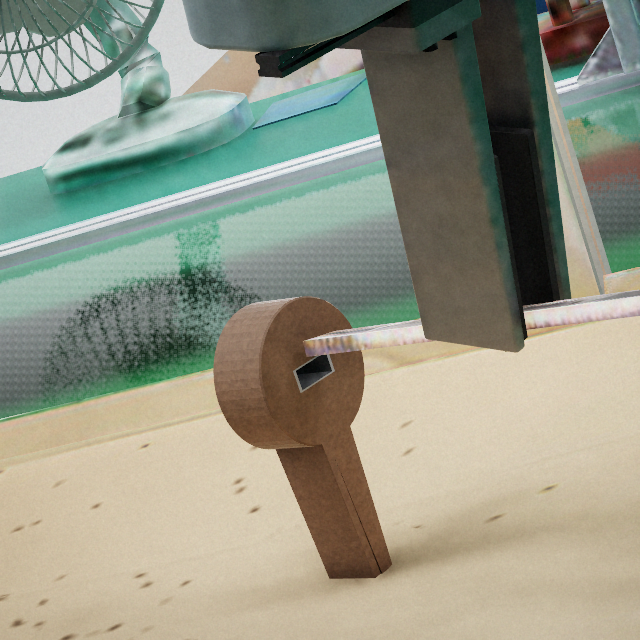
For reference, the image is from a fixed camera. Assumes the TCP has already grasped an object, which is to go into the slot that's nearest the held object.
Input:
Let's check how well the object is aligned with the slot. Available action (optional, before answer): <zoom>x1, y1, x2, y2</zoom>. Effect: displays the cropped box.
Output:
<zoom>260, 230, 450, 420</zoom>
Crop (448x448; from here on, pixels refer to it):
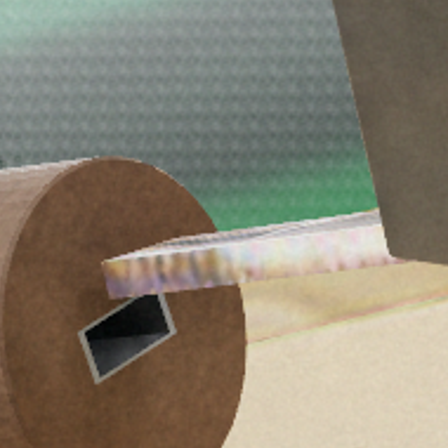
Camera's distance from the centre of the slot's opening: 67.1 cm
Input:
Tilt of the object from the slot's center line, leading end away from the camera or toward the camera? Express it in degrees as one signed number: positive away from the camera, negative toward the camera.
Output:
+1
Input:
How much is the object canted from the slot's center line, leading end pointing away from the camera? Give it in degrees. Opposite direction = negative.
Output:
+1
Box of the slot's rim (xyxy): [83, 287, 170, 378]
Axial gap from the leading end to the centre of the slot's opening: 4 mm
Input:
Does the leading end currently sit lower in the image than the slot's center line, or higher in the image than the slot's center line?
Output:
Higher
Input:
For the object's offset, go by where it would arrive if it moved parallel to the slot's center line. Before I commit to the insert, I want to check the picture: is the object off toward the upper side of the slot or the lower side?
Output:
It's off toward the upper side in the picture.
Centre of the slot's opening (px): (127, 332)
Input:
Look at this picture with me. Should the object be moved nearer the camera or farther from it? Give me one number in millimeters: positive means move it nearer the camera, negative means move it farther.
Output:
-1 mm
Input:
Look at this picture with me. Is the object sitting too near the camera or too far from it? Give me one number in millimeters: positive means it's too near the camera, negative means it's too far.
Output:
+1 mm
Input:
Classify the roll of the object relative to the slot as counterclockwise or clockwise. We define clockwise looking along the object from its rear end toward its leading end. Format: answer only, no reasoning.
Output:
Clockwise
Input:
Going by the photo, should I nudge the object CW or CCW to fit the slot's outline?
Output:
Nudge it 10° CCW.
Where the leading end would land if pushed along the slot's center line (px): (116, 271)
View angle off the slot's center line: 46 degrees
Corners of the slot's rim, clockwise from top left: (83, 332), (154, 287), (170, 332), (100, 378)
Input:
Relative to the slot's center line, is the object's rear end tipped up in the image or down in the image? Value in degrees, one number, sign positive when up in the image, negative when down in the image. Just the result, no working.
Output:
+1
